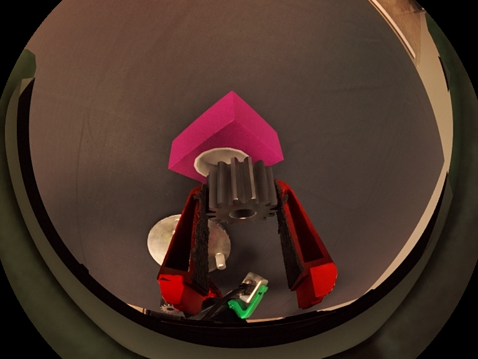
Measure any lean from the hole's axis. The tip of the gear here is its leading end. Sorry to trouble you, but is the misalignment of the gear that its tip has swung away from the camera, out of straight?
Yes
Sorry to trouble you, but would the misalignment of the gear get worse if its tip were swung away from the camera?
Yes
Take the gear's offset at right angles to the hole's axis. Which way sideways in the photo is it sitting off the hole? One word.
right
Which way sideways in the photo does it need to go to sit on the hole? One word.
left
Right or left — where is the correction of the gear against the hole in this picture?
Left
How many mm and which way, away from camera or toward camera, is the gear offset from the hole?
29.5 mm toward the camera.
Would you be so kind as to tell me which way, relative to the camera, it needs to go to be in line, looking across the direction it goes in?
Away from the camera
